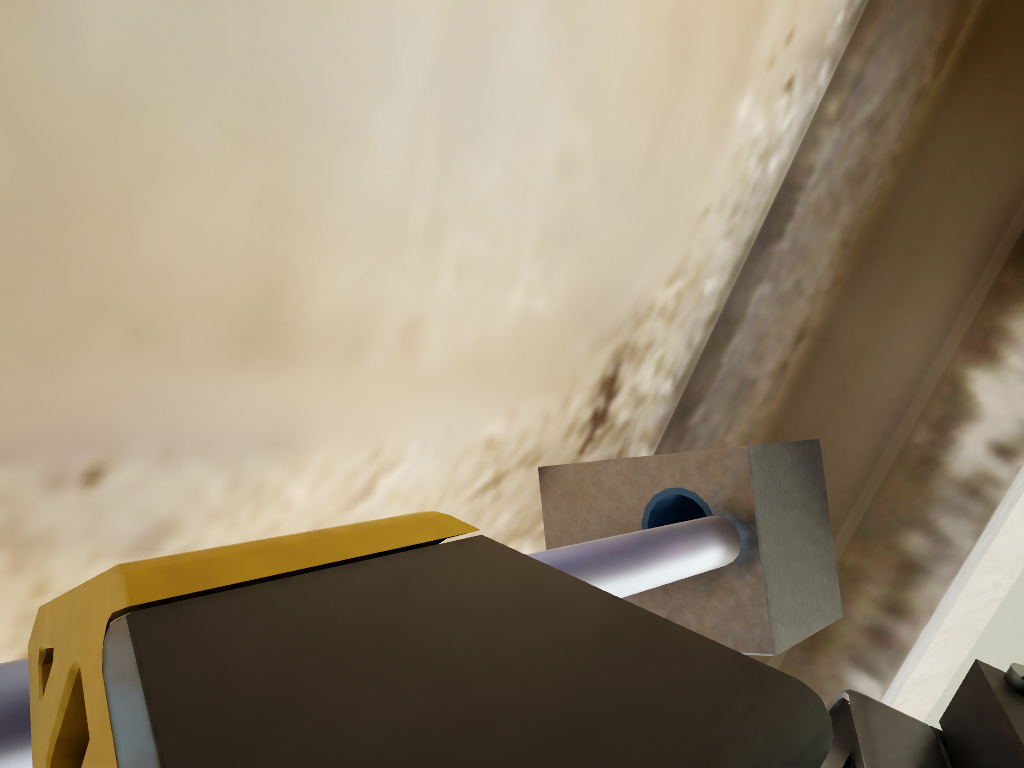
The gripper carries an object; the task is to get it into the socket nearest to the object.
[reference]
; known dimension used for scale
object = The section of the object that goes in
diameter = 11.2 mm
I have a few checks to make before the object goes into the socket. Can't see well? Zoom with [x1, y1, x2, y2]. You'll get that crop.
[580, 440, 830, 690]
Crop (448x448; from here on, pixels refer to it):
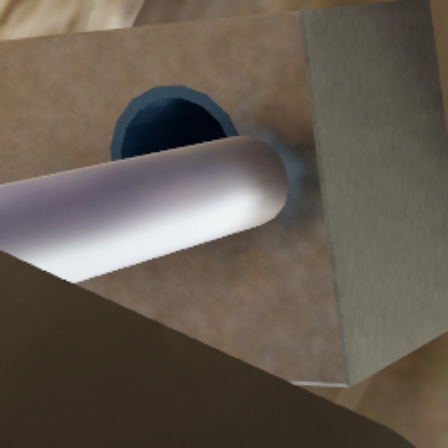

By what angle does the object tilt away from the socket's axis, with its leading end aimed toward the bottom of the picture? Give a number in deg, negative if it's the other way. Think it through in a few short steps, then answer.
Leading end at (246, 180)
50 mm back along its center line: (28, 237)
If it were straight, that would be at (31, 240)
The difference has a component of 4.2 px toward the top of the picture
At about 10.04 px/mm, that's 4.2 / 10.04 = 0.4 mm
Its tail end leans asin(0.4 / 50) = 0° that way
=> 0

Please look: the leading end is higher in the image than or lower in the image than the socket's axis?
lower

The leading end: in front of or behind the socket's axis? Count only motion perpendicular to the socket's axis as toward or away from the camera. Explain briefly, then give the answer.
Leading end at (246, 180), socket at (176, 160)
Gap along the axis ≈ 1.7 mm
Pushed straight in, it lands at (252, 178)
Its miss has a component of 68.2 px toward the viewer
Scale that way ≈ 6.91 px/mm
Offset = 68.2 / 6.91 = 9.9 mm
=> in front

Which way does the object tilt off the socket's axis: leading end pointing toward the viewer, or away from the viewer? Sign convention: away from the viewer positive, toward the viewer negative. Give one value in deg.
0

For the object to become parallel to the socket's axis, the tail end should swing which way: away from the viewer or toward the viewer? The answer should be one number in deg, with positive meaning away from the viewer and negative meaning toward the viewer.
0

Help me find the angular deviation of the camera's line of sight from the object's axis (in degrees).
27

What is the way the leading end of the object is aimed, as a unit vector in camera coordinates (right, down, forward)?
[0.63, 0.02, 0.78]
